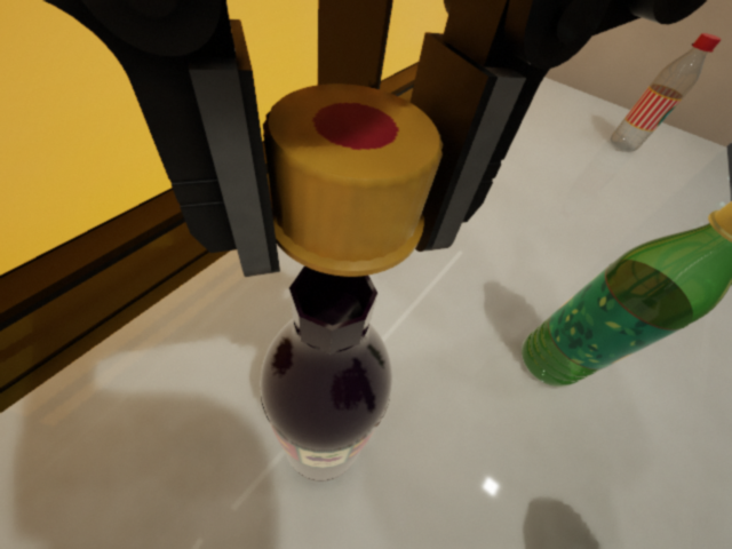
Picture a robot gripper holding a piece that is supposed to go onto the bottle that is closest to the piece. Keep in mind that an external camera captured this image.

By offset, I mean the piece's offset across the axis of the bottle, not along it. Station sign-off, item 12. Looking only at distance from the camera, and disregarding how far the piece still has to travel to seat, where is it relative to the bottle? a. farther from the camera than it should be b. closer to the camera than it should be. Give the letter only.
b
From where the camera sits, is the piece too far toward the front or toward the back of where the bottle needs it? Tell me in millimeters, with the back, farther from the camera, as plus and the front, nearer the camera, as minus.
-2.2 mm
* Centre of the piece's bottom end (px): (346, 213)
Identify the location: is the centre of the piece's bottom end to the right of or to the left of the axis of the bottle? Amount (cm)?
Right, 0.12 cm
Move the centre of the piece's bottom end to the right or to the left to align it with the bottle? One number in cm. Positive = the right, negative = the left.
-0.12
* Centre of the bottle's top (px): (334, 290)
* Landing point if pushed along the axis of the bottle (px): (337, 296)
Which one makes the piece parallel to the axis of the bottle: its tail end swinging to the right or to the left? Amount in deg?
0 degrees
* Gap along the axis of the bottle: 3.29 cm
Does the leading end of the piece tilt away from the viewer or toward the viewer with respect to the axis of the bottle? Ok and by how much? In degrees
Away, 1 degree
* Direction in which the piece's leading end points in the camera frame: [-0.13, 0.59, 0.80]
